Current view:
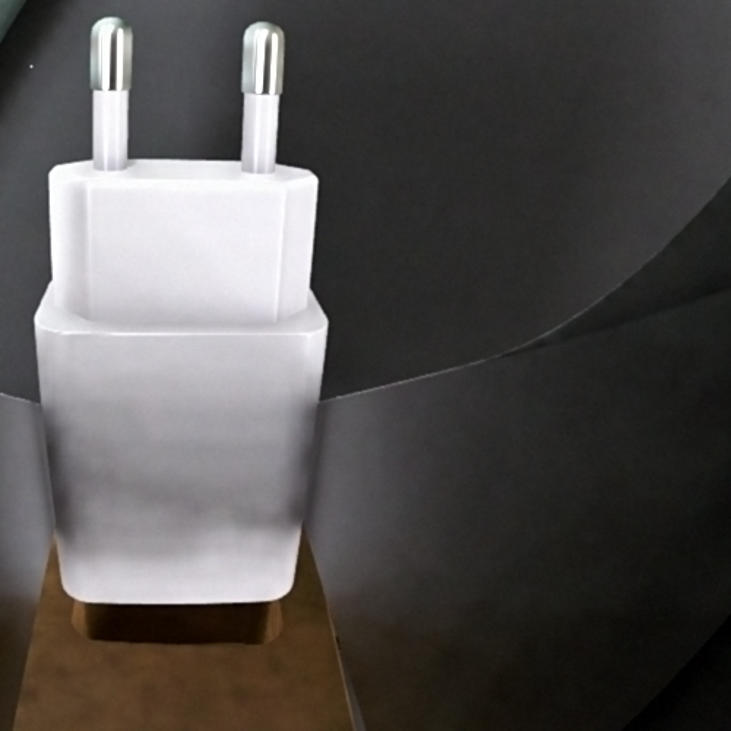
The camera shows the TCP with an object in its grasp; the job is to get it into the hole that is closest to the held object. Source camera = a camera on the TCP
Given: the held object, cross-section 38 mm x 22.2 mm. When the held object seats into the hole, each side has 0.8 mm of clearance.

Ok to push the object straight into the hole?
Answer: Not yet. Roll the object 2° clockwise, as seen from its tail end. Move the object 6.4 mm away from the viewer. Then slide it straight in.
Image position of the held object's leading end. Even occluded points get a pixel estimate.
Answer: x=177, y=557
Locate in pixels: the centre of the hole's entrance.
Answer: x=177, y=597
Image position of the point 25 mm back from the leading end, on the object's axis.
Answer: x=178, y=438
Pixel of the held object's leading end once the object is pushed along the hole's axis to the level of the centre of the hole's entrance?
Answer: x=175, y=622
